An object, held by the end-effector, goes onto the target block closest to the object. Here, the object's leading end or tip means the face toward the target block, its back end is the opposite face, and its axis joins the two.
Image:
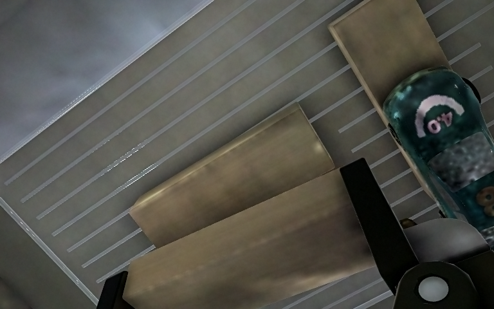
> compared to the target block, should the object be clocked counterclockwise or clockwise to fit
counterclockwise

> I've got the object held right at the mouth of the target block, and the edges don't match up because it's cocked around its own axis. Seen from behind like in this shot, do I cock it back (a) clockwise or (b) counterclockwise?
b

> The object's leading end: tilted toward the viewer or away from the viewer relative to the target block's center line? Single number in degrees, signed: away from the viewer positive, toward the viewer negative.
-16

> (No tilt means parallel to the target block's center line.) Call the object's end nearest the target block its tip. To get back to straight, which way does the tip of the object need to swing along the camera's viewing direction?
Away from the camera

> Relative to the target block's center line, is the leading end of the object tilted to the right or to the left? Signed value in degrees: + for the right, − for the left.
-4

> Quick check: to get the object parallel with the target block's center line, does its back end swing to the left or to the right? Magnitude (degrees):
4° left

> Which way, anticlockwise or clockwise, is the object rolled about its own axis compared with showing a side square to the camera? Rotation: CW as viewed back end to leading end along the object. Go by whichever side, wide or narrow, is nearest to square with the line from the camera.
anticlockwise

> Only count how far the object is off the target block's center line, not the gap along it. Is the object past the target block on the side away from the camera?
Yes

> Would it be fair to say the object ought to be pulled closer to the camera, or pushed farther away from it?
pulled

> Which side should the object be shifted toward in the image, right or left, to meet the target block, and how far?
Left, 9.8 mm
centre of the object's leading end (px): (250, 241)
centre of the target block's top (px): (227, 189)
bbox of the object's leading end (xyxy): [129, 162, 380, 301]
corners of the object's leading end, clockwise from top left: (129, 260), (348, 162), (380, 221), (176, 301)
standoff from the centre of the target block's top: 25.1 mm
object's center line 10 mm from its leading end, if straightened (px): (249, 259)
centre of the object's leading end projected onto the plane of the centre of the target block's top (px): (252, 206)
